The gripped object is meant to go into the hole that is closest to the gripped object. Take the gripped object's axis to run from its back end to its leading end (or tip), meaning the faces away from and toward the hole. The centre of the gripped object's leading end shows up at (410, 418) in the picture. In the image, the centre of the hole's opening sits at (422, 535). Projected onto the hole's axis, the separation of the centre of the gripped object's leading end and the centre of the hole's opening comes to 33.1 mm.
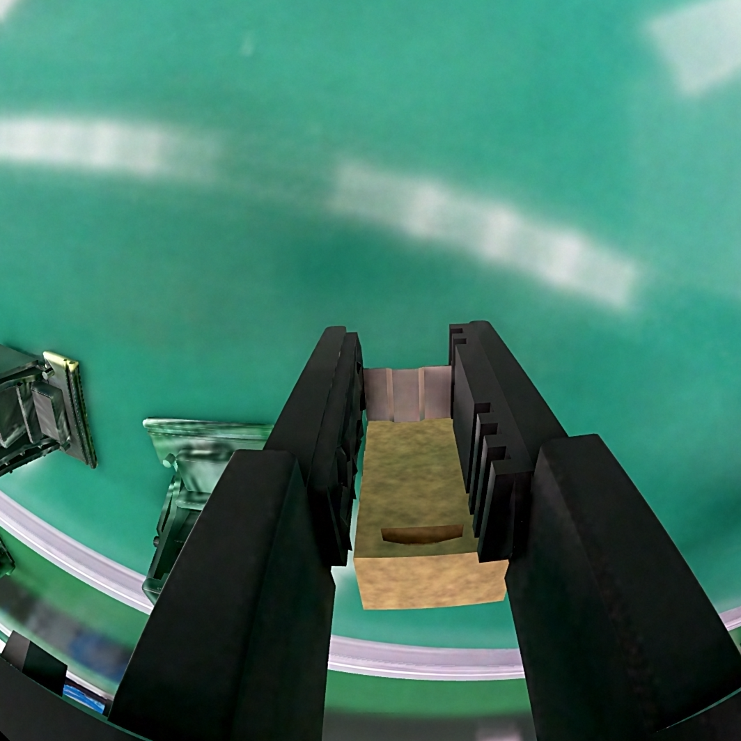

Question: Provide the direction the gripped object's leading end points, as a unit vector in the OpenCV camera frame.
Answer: [0.04, 0.97, 0.25]

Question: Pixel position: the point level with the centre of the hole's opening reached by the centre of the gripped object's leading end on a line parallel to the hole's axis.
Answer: (414, 536)

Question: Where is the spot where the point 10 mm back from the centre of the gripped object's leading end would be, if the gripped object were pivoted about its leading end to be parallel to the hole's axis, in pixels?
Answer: (409, 369)

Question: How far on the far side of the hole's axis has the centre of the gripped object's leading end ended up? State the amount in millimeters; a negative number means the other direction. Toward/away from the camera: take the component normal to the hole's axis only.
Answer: -0.2

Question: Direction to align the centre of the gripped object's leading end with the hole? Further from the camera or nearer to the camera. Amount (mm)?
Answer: further, 0.2 mm

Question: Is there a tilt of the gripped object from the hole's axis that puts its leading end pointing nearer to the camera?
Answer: yes

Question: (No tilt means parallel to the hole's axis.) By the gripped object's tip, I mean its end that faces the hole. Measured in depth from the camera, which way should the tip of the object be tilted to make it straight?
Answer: Away from the camera
